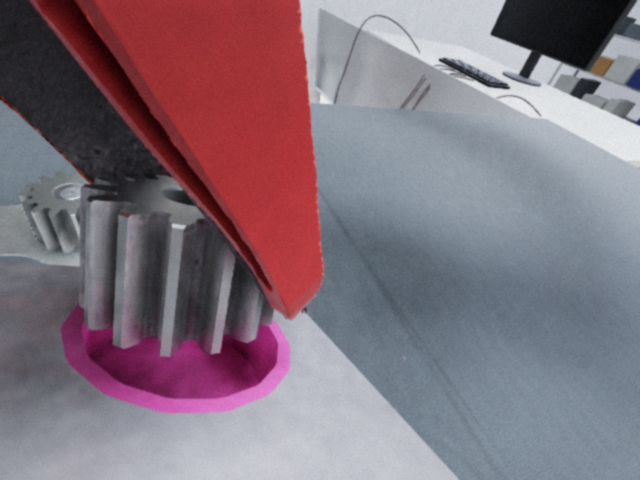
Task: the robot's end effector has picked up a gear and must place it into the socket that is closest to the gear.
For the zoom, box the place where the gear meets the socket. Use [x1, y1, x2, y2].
[0, 100, 380, 480]
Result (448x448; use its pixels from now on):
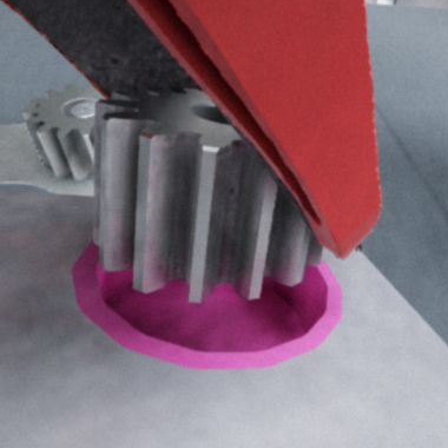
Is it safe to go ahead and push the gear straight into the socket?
Not yet. Tilt the gear's back end 8° right, pivoting on its leading end. Move the gear 2.9 mm right. Then guide it straight in.
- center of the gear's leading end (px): [221, 236]
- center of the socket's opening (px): [226, 271]
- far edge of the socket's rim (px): [238, 223]
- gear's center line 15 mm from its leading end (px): [229, 168]
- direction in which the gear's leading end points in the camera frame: [-0.22, 0.93, 0.29]
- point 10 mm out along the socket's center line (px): [238, 230]
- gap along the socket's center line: 8.1 mm
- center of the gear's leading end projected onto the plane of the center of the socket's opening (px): [211, 270]
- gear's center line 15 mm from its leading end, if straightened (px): [240, 169]
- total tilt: 8°
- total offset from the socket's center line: 3.0 mm
